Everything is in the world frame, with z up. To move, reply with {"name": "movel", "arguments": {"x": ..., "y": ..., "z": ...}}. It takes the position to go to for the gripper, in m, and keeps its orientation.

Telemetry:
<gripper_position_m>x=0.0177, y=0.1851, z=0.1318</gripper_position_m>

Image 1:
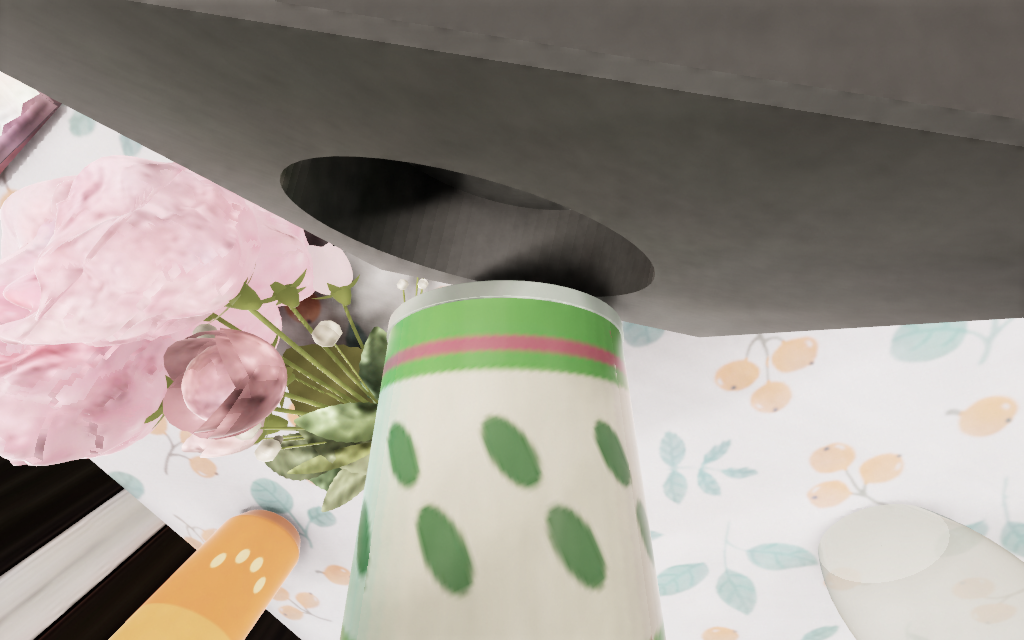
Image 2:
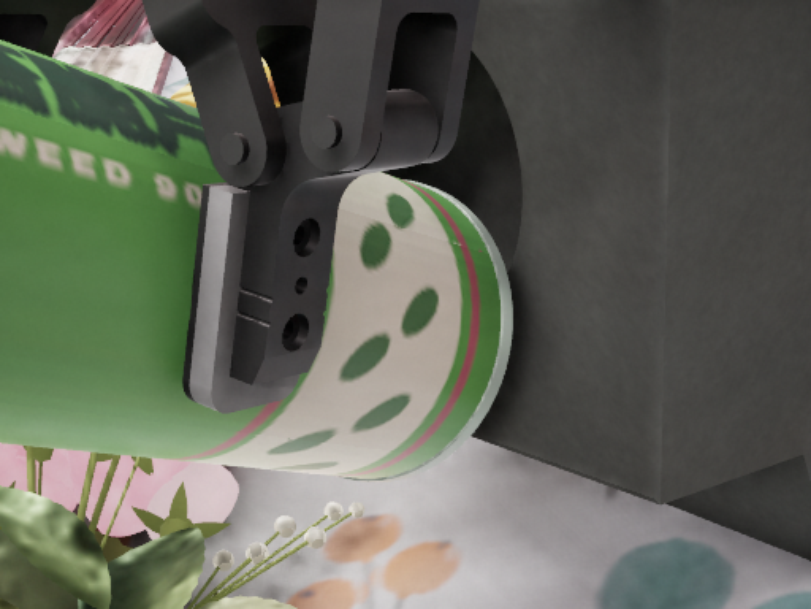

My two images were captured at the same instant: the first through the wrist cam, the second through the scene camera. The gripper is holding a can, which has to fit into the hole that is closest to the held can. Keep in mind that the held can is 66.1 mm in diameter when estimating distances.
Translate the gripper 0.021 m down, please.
{"name": "movel", "arguments": {"x": 0.0177, "y": 0.1851, "z": 0.1108}}
